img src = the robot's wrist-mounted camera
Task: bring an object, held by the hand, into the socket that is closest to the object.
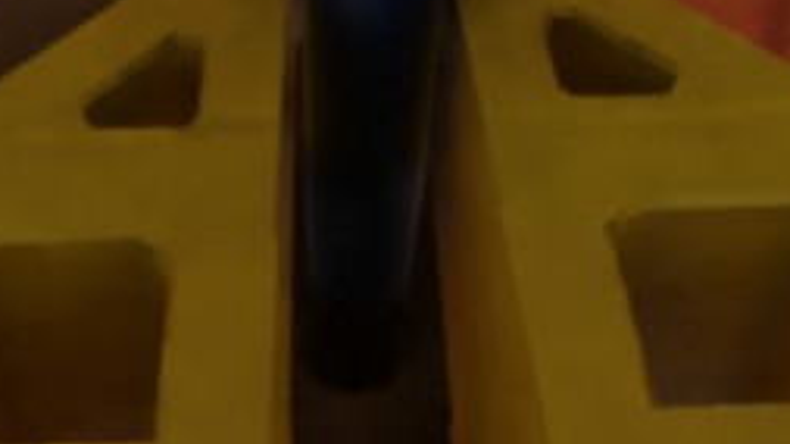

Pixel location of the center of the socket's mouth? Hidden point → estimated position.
(354, 336)

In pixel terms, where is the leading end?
(359, 269)

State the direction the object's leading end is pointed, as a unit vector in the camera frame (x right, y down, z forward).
[0.02, 0.59, 0.80]

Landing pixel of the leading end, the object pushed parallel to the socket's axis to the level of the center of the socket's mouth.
(357, 285)

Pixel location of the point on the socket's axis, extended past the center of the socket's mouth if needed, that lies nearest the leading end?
(357, 320)

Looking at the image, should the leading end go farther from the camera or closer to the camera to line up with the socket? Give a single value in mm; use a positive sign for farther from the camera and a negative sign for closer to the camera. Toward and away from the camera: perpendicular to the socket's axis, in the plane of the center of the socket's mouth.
-3.6

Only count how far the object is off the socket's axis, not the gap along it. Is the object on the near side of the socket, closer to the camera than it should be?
No

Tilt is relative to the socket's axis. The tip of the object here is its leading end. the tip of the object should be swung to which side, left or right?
left

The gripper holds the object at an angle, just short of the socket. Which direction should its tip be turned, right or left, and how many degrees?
Left, 3 degrees

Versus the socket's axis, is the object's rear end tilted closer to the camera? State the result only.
yes

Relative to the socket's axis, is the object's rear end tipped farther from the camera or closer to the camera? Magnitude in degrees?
closer, 7°

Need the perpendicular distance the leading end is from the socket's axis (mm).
3.6 mm
